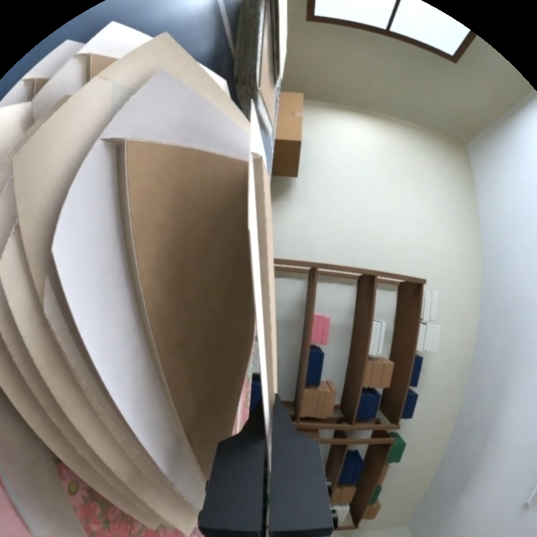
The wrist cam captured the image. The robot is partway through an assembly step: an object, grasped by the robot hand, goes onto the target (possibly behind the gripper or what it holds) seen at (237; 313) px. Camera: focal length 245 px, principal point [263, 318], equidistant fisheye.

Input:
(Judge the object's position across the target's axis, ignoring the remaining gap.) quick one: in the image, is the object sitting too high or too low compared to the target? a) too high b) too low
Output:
a
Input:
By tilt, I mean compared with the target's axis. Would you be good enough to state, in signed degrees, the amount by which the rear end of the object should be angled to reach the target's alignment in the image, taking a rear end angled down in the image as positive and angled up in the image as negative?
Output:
+7.3°
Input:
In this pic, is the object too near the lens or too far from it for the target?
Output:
Too far
